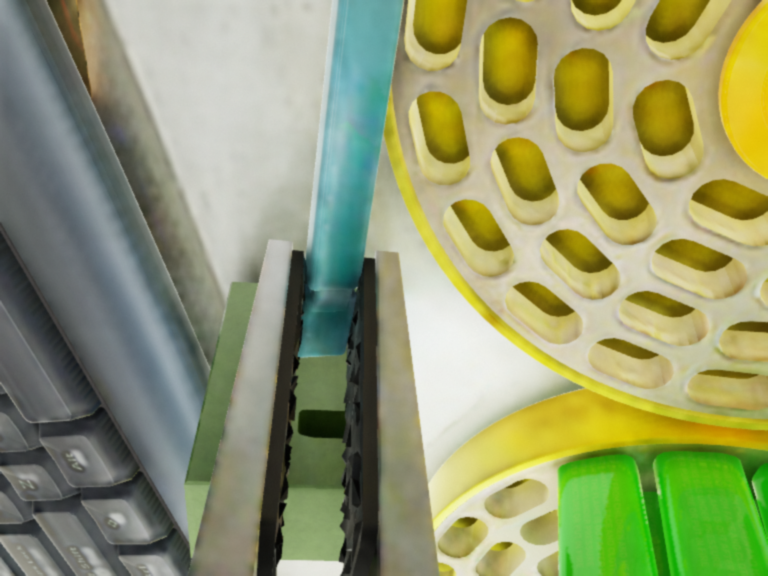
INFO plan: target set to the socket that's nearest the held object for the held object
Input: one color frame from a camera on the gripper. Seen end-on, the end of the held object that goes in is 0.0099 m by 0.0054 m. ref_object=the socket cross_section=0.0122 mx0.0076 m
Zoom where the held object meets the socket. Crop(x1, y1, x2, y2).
crop(110, 190, 460, 540)
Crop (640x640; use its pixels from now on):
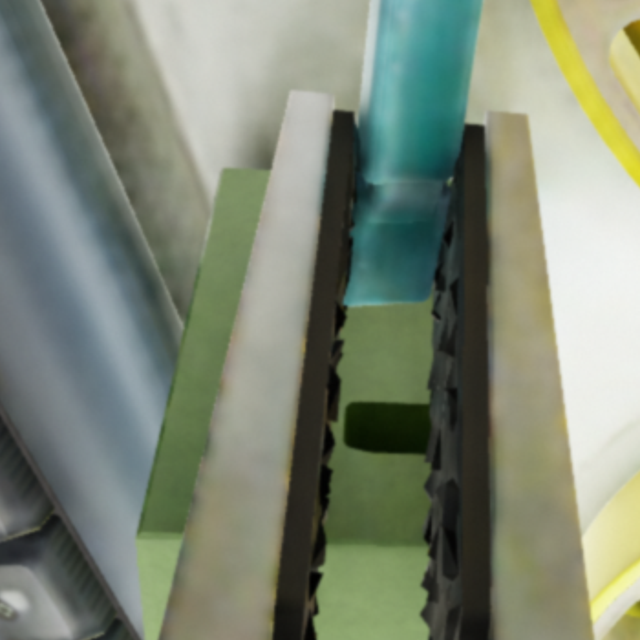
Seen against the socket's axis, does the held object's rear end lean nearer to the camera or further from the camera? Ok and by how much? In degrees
Further, 1 deg
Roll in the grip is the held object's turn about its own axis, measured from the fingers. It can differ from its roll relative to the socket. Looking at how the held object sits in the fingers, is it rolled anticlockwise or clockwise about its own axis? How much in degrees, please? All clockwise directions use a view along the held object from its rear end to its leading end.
Anticlockwise, 13 deg
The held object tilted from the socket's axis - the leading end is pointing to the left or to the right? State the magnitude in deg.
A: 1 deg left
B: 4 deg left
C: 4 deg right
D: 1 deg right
B
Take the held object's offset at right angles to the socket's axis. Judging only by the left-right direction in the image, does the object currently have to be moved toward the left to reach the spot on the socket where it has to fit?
No
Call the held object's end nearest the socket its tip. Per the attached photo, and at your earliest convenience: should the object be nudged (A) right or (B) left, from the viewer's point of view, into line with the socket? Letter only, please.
A
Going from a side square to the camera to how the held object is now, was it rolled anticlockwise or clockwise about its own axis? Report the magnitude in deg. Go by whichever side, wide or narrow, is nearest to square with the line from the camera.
Anticlockwise, 15 deg
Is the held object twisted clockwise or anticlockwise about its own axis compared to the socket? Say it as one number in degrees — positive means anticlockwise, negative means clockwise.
12
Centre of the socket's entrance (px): [399, 427]
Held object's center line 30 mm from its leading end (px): [416, 32]
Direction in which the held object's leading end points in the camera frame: [-0.16, 0.82, 0.55]
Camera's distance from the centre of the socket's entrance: 15.0 cm
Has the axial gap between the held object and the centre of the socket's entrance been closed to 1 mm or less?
No
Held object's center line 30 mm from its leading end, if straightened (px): [395, 32]
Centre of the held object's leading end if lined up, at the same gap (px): [409, 293]
